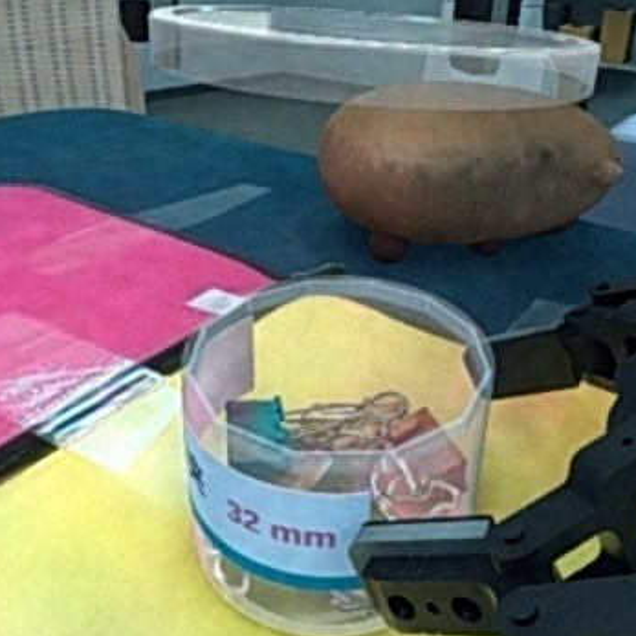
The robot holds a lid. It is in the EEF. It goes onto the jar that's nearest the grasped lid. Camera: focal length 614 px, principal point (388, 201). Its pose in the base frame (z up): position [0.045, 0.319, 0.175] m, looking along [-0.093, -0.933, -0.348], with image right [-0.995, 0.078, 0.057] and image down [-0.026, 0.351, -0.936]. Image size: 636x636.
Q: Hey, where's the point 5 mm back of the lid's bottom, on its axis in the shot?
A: (376, 44)
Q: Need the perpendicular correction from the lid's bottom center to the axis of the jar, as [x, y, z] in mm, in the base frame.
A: [5.3, -15.1, 0.0]
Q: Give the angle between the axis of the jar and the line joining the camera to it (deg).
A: 56.0 degrees
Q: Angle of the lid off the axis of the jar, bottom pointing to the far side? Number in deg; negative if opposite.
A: -0.7
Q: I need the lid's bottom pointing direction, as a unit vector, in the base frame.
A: [0.02, 0.01, -1.00]
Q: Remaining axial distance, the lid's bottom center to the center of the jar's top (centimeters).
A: 8.88 cm
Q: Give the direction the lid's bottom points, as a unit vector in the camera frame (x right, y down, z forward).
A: [-0.07, 0.94, 0.34]
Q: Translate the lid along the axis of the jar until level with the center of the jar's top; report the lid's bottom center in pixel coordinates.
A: (360, 379)
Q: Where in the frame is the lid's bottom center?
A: (375, 65)
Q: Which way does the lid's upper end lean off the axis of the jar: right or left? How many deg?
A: Right, 1.0 degrees
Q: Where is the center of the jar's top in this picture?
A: (341, 348)
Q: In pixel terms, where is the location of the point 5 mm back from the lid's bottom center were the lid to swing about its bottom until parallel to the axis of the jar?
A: (376, 44)
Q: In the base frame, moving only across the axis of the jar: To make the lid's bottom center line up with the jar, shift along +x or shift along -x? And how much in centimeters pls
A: +x, 0.53 cm
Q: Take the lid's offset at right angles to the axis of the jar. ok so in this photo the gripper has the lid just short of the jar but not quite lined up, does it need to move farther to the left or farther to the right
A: farther to the left
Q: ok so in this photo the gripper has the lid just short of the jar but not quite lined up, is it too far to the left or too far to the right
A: too far to the right
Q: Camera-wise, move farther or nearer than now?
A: Farther
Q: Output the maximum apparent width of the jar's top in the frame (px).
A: 299 px
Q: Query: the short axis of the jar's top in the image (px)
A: 175 px
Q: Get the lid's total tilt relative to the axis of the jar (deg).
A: 1.2 degrees
